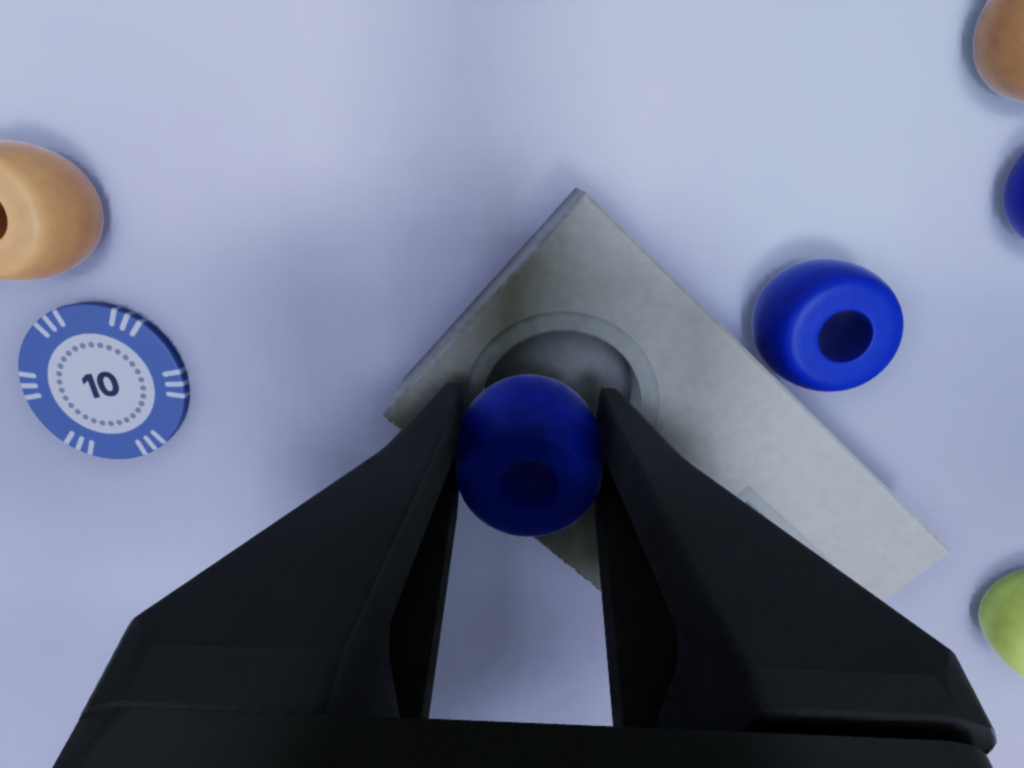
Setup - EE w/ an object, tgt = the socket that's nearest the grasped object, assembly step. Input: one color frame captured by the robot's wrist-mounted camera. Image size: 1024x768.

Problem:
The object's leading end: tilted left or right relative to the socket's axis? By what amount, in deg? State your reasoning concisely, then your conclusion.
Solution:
Leading end at [528, 425]
20 mm back along its center line: [528, 482]
If it were straight, that would be at [529, 468]
The difference has a component of 2.7 px left
At about 5.67 px/mm, that's 2.7 / 5.67 = 0.5 mm
Its rear end leans asin(0.5 / 20) = 1° that way, so its leading end points right
Answer: 1° right

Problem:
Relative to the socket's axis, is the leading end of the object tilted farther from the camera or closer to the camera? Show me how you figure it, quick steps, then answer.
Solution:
Leading end at [528, 425]
20 mm back along its center line: [528, 482]
If it were straight, that would be at [529, 468]
The difference has a component of 14.5 px farther from the camera
At about 5.11 px/mm, that's 14.5 / 5.11 = 2.8 mm
Its rear end leans asin(2.8 / 20) = 8° that way, so its leading end points closer to the camera
Answer: Closer

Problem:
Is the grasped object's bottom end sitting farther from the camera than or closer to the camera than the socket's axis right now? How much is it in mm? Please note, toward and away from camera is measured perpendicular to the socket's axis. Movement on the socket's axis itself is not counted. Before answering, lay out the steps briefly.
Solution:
Leading end at [528, 425], socket at [561, 407]
Gap along the axis ≈ 3.0 mm
Pushed straight in, it lands at [528, 419]
Its miss has a component of 9.0 px farther from the camera
Scale that way ≈ 4.47 px/mm
Offset = 9.0 / 4.47 = 2.0 mm
Answer: 2.0 mm farther

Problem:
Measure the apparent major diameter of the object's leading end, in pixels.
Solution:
121

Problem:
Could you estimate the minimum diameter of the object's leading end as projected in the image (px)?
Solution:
103

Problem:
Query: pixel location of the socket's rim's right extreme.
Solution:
[641, 400]

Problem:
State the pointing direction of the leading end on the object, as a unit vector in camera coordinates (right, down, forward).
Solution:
[0.02, -0.46, 0.89]
